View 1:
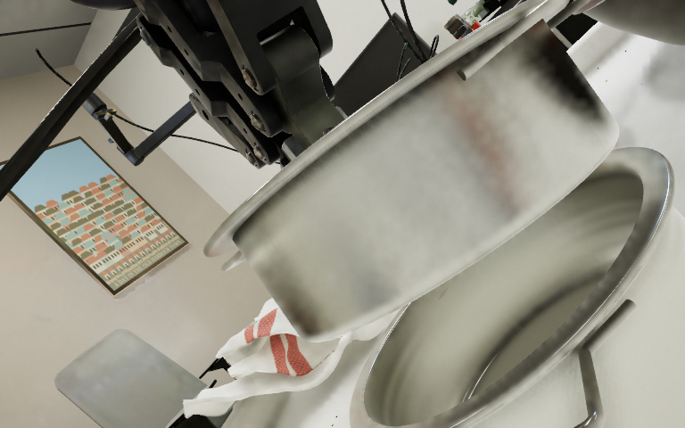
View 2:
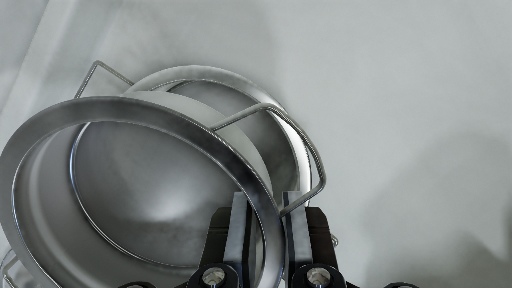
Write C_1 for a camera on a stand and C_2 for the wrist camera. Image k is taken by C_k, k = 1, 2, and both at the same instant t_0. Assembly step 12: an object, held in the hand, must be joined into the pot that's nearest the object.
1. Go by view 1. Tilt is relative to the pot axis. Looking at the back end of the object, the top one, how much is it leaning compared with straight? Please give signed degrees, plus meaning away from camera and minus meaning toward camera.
+4°
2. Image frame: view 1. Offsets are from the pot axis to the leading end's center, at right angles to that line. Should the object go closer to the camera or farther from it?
Farther
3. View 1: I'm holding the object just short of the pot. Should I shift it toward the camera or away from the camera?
I should shift it away from the camera.
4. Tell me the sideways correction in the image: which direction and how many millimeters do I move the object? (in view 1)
Left, 2 mm
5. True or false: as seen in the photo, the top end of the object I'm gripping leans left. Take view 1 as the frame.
False
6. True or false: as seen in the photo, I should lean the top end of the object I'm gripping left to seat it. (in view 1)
True
